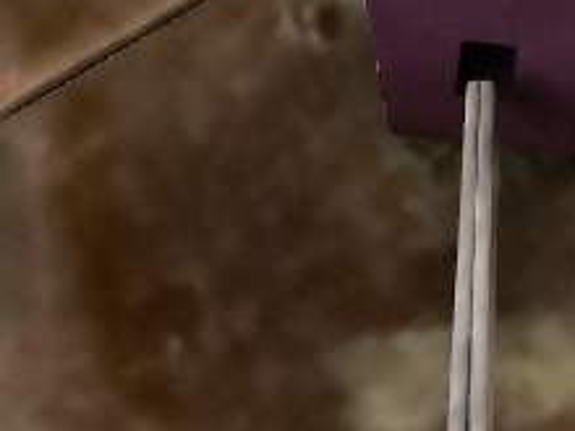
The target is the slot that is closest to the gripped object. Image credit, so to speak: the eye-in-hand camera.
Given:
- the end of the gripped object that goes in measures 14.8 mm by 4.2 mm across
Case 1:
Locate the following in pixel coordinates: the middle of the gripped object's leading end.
(484, 99)
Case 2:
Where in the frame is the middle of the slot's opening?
(488, 74)
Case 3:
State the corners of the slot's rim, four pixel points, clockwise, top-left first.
(460, 39), (528, 48), (511, 103), (454, 95)
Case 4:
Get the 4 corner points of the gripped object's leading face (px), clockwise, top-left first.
(466, 78), (494, 78), (499, 117), (475, 117)
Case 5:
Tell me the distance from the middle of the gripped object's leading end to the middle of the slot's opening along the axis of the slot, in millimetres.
3.0 mm
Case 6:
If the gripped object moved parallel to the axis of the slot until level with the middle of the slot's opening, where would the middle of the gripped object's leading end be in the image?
(486, 81)
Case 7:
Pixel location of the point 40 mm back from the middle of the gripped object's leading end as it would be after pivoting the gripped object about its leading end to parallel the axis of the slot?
(452, 368)
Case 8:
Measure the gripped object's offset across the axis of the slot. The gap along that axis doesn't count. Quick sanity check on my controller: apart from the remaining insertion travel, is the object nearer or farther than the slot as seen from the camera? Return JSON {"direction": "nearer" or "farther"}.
{"direction": "farther"}
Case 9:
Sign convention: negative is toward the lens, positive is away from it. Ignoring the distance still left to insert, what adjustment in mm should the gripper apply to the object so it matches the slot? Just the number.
-2.5
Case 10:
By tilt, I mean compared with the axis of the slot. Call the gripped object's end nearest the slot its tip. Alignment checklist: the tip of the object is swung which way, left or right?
left
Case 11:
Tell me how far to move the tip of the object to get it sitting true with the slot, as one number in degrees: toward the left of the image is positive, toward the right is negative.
-4°
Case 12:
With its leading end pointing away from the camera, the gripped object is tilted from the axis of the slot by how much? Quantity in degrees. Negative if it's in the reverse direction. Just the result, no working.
1
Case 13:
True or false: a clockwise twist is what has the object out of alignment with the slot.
False
